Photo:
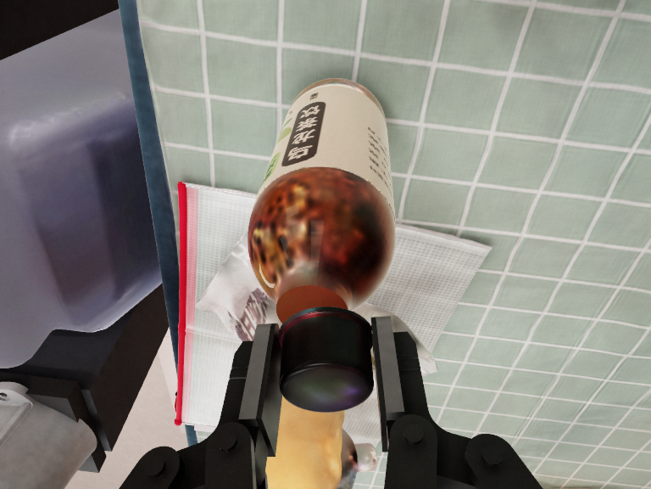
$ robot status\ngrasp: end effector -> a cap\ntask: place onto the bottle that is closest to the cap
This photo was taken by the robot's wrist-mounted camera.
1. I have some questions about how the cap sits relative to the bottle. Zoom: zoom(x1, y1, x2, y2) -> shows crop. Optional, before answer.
zoom(230, 240, 420, 430)
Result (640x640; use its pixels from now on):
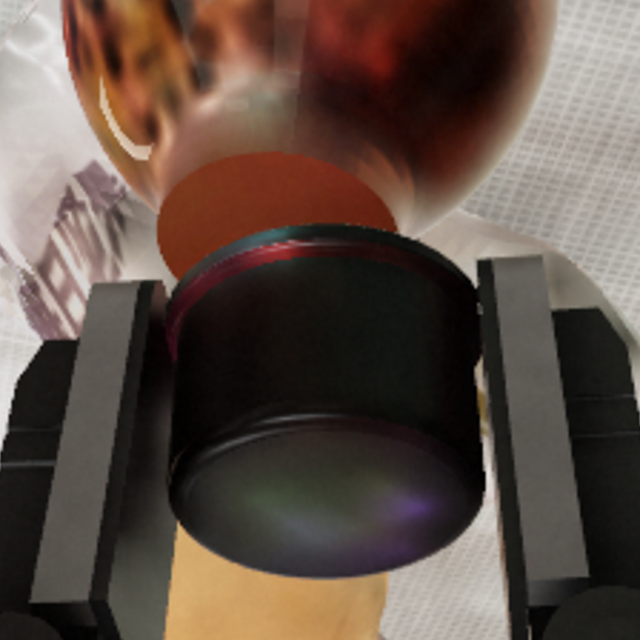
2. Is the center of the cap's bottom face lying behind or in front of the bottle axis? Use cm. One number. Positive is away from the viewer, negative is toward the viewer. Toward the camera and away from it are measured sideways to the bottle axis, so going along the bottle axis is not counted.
0.36
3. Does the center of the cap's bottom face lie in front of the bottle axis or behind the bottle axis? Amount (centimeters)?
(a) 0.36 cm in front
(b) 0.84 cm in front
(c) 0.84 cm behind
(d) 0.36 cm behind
d
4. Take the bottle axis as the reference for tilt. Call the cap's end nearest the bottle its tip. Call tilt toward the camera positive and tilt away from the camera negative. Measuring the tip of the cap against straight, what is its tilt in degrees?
+4.4°
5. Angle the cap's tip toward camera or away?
away
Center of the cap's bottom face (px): (324,325)
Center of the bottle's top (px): (277,242)
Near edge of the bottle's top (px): (286,151)
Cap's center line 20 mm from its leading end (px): (326,498)
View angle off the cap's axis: 53.7°
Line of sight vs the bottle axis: 46.2°
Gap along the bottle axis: 0.76 cm
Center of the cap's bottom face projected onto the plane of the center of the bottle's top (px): (329,271)
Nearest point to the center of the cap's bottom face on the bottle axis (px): (270,296)
